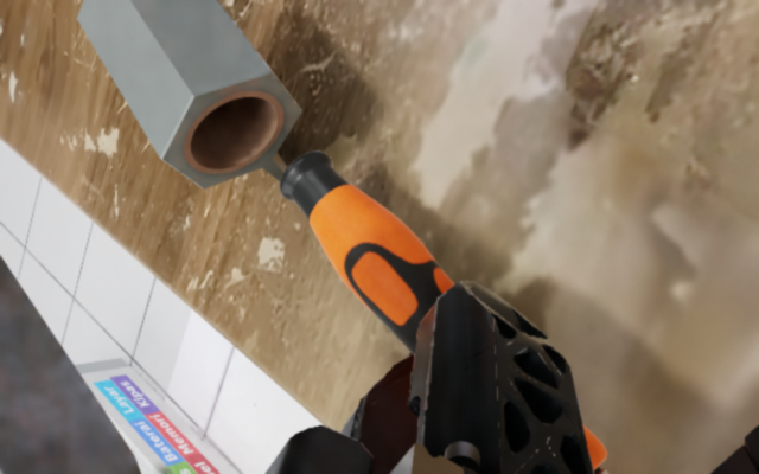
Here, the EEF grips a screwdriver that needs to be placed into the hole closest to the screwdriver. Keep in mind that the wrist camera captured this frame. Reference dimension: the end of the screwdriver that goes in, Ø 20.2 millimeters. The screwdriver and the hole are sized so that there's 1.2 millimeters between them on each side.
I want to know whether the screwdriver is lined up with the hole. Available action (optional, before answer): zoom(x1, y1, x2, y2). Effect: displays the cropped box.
zoom(150, 0, 520, 370)
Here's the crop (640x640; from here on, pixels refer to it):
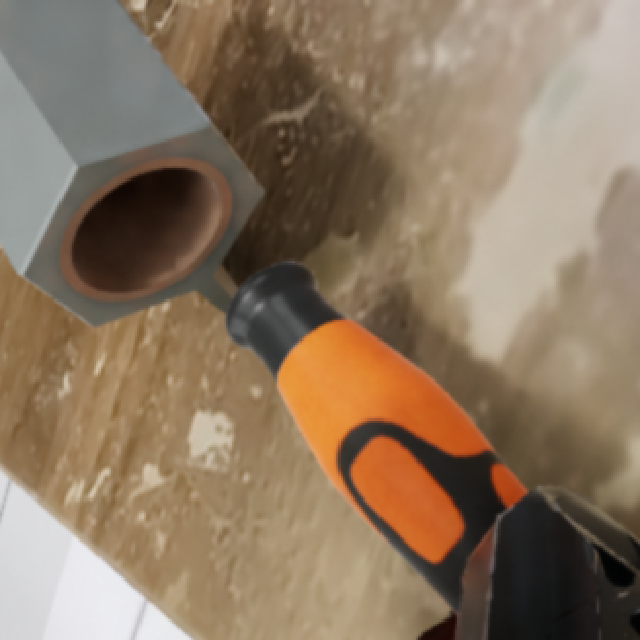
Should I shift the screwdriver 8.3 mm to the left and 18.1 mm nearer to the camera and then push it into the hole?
No. Swing the screwdriver's rear end 5 degrees to the left, pivoting on its leading end. Then make that move, and push it straight in.
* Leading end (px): [262, 295]
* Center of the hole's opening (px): [148, 232]
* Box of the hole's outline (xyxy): [71, 168, 221, 292]
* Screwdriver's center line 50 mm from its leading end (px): [476, 535]
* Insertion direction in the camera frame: [-0.54, -0.73, 0.42]
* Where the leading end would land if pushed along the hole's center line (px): [240, 263]
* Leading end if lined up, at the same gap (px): [172, 267]
